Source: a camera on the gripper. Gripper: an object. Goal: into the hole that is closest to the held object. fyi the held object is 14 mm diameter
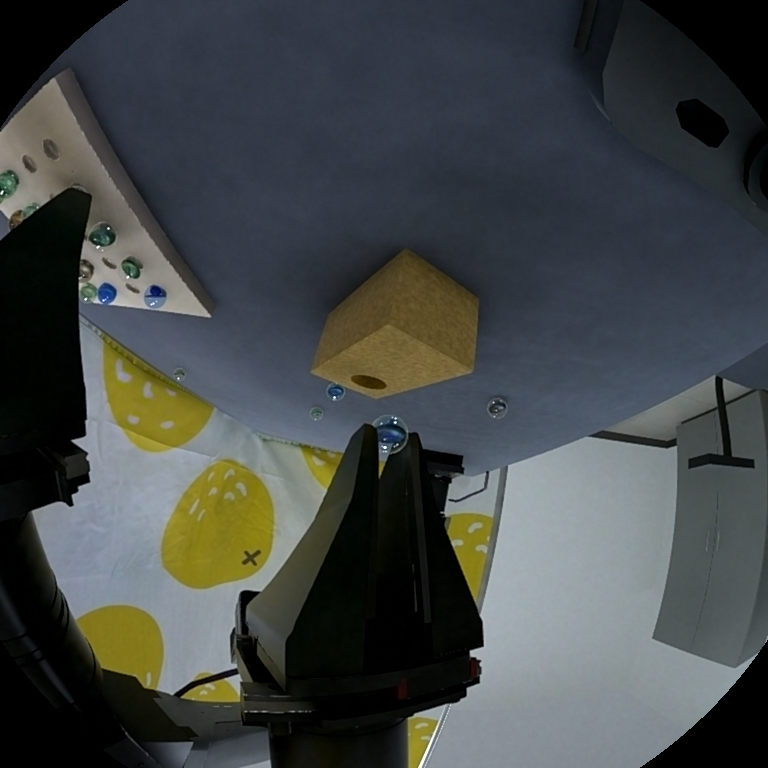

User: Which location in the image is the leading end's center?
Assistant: [388, 418]
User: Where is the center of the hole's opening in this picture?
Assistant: [368, 382]
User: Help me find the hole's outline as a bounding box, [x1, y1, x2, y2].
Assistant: [350, 374, 386, 389]
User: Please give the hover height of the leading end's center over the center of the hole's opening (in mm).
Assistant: 15.8 mm
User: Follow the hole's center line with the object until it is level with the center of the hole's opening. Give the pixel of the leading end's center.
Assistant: [396, 380]
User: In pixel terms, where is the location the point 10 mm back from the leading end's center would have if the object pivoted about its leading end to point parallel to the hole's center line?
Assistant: [383, 444]
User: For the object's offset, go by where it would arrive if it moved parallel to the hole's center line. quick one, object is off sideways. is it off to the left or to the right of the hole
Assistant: to the right
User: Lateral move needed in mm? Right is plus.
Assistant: -10.8 mm
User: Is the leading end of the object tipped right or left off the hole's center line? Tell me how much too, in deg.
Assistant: left, 8°
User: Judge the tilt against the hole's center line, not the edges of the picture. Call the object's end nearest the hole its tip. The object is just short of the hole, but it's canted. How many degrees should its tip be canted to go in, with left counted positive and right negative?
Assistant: -8°
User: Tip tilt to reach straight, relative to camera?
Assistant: 24° toward the camera.
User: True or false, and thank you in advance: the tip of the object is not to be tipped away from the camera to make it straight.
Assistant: True
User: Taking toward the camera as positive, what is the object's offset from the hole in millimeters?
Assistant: 9.8 mm
